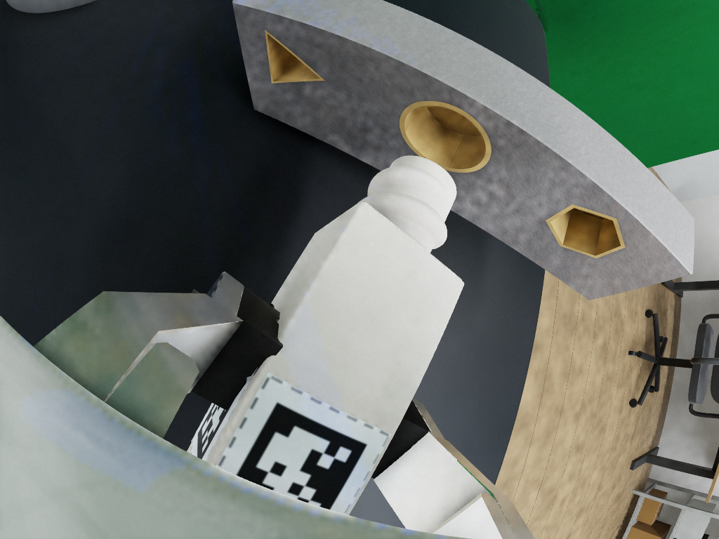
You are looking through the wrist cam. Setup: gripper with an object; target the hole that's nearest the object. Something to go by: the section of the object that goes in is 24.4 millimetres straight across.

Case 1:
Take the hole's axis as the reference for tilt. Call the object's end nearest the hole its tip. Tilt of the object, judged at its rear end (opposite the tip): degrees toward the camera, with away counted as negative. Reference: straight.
5°
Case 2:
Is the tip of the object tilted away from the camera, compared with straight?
Yes
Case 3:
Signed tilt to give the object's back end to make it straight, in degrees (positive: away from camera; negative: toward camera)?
+5°
